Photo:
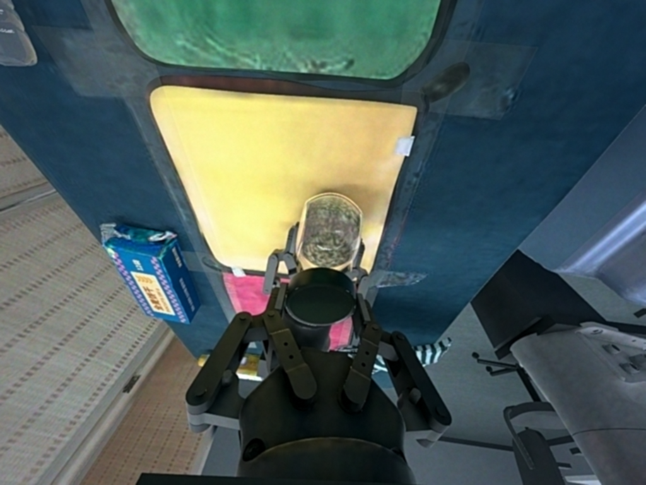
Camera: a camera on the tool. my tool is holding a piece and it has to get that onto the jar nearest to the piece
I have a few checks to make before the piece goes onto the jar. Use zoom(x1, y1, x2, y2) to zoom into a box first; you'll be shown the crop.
zoom(250, 210, 370, 330)
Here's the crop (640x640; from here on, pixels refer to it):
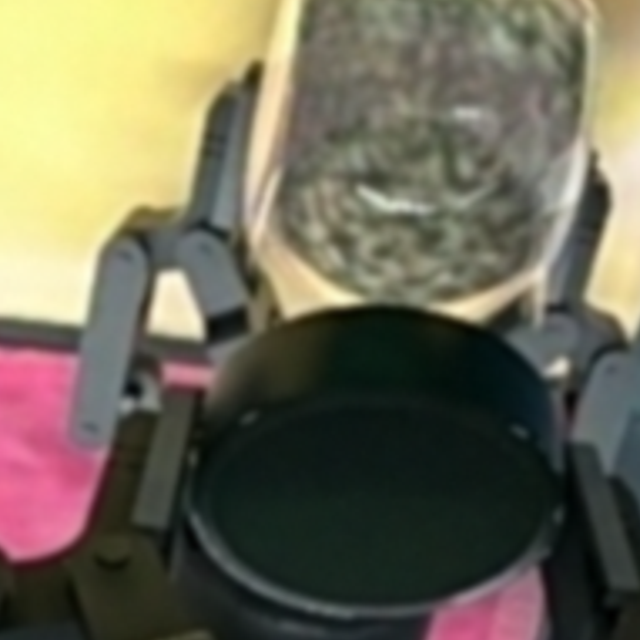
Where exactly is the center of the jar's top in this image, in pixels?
(400,254)
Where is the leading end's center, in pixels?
(378,429)
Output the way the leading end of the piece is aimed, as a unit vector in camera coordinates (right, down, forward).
[0.01, -0.60, 0.80]
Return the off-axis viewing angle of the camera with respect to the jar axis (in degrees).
44°
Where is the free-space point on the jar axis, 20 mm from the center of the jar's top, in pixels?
(390,326)
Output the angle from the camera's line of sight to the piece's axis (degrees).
51°
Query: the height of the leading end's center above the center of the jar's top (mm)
40 mm
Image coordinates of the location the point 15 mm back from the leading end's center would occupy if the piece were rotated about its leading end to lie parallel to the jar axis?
(368,500)
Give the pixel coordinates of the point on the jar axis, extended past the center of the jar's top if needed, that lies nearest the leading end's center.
(378,408)
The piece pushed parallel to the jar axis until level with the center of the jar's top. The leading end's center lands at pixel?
(399,275)
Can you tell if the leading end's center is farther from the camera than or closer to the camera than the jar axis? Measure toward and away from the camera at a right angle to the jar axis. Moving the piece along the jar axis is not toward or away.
farther
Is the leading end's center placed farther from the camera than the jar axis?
yes
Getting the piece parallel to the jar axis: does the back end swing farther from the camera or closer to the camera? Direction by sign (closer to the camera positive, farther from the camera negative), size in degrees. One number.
-3
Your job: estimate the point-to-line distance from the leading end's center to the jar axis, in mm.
6 mm
